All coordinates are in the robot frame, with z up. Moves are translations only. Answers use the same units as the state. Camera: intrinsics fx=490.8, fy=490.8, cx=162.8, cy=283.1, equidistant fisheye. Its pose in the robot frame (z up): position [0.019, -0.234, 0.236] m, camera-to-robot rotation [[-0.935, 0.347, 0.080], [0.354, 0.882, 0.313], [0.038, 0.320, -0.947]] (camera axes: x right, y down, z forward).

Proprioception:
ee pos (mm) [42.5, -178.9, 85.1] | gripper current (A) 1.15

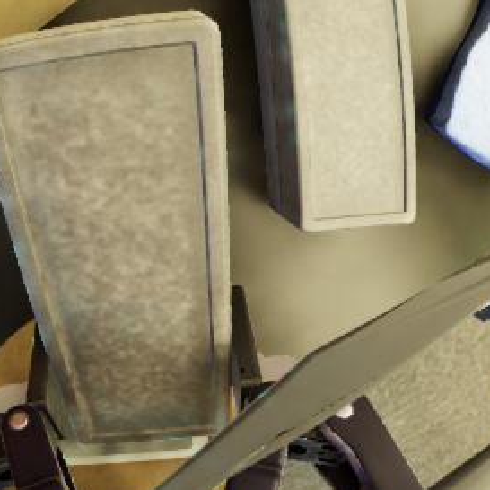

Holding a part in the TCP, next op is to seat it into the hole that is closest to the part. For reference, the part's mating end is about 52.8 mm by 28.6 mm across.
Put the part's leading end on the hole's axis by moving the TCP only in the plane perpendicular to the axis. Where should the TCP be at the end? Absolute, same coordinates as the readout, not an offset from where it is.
[55.9, -183.2, 84.0]
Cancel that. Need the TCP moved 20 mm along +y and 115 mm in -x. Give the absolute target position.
[-72.5, -158.9, 85.1]
